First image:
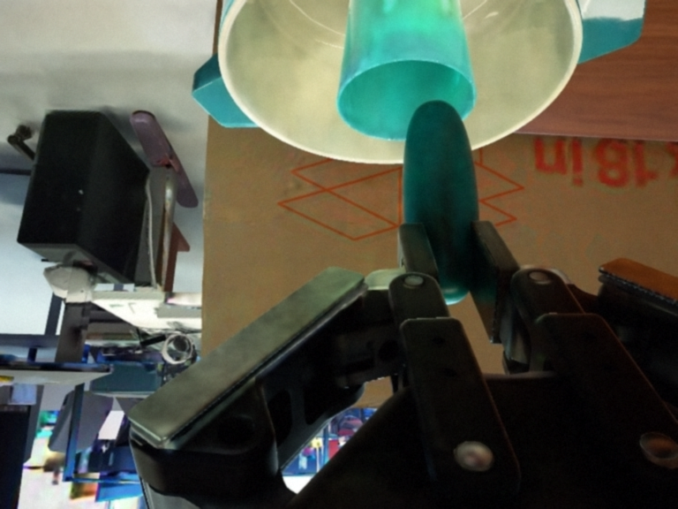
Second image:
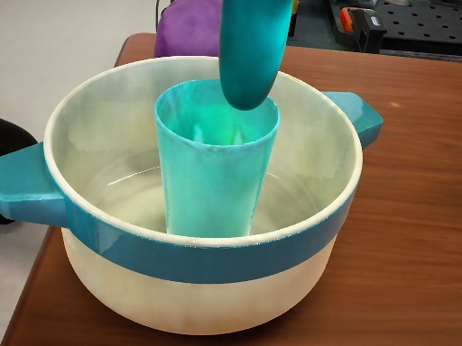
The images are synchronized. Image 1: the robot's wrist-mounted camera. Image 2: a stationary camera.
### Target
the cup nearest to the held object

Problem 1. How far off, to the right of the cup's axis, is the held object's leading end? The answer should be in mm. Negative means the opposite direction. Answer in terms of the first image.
10
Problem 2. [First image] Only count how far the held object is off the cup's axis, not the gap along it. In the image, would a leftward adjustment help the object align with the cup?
Yes
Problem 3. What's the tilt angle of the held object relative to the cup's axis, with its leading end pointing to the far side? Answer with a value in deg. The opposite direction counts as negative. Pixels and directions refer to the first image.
-1
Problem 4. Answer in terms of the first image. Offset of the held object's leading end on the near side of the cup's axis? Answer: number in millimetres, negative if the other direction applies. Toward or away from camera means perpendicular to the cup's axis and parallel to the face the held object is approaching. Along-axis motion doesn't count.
0
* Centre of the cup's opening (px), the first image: [405, 104]
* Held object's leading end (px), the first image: [433, 105]
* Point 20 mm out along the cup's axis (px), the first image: [407, 154]
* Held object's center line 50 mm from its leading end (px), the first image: [441, 240]
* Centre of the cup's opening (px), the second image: [217, 109]
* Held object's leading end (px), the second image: [242, 106]
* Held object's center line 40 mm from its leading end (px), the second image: [255, 7]
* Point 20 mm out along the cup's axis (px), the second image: [222, 63]
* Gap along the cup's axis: 1 mm
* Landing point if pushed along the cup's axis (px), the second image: [242, 109]
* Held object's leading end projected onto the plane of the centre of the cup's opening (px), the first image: [433, 102]
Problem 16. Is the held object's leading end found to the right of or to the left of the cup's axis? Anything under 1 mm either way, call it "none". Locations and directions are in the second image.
Right
